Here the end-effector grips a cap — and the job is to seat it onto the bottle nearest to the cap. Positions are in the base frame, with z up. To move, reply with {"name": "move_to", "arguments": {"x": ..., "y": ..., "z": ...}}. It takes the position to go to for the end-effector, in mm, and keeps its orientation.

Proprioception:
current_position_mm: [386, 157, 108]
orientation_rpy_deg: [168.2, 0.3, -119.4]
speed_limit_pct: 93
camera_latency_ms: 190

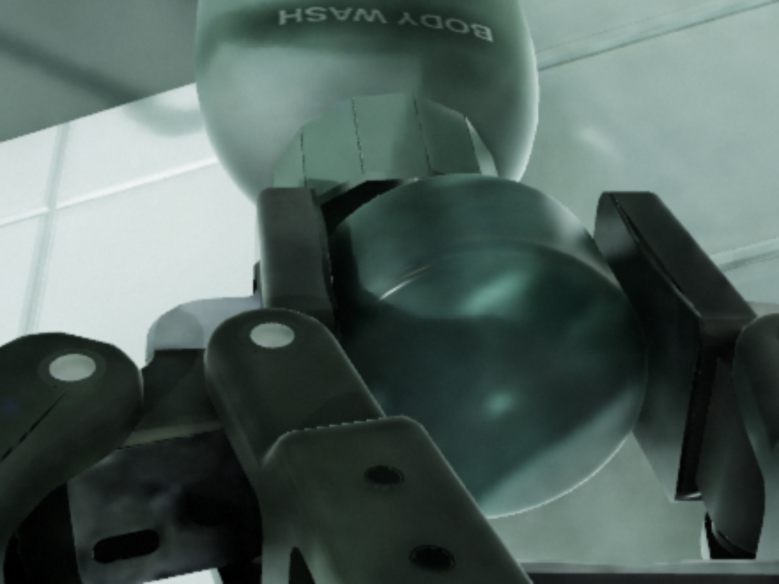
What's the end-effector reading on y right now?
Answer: 157 mm
